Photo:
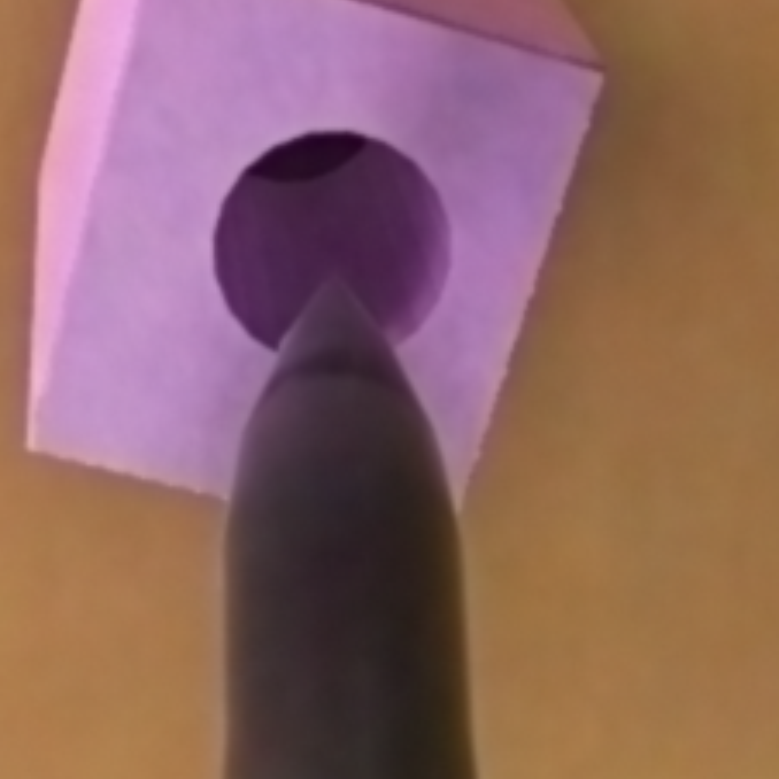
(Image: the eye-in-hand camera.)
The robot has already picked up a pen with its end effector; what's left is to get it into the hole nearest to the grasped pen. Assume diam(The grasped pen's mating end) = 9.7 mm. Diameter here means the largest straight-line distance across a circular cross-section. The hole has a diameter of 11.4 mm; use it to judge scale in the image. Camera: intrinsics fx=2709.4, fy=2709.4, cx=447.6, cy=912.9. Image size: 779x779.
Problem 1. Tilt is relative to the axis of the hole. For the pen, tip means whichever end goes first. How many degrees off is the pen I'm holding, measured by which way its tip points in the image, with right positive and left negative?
6°

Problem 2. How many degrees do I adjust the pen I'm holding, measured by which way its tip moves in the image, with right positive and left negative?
-6°

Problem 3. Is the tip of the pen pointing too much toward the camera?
Yes

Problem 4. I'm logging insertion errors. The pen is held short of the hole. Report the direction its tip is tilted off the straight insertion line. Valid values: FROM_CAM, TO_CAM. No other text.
TO_CAM
